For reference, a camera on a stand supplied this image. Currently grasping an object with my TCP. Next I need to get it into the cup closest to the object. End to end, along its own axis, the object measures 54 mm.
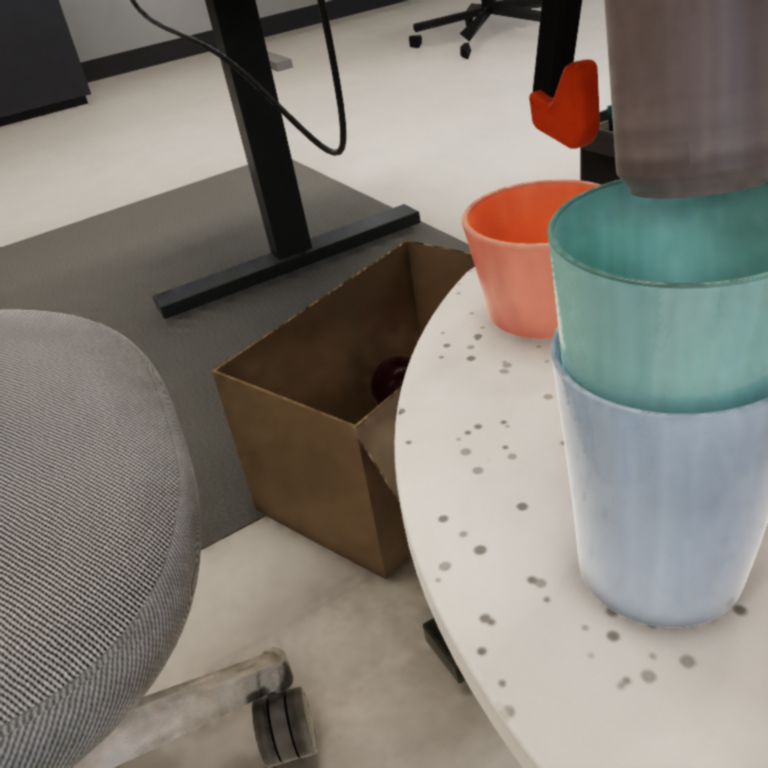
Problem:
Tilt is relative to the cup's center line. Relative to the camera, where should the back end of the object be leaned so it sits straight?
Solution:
Toward the camera

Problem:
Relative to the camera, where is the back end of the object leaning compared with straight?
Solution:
Away from the camera

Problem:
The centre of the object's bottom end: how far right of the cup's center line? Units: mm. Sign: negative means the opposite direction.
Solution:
2.7

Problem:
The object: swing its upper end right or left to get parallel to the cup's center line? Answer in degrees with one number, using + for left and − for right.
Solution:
-6

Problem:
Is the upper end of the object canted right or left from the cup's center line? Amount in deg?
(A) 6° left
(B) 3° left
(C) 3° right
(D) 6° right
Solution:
A

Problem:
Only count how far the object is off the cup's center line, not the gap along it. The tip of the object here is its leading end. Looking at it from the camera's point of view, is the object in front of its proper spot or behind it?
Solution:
front

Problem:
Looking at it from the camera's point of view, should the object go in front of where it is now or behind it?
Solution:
behind

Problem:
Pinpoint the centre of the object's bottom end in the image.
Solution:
x=700, y=183

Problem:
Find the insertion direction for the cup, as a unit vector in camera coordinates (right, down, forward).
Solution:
[0.15, 0.82, 0.56]

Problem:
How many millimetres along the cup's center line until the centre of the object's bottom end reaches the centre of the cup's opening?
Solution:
7.9 mm

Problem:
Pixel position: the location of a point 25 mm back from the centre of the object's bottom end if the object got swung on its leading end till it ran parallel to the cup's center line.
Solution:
x=713, y=29

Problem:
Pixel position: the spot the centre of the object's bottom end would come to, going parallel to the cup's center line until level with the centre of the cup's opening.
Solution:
x=697, y=225
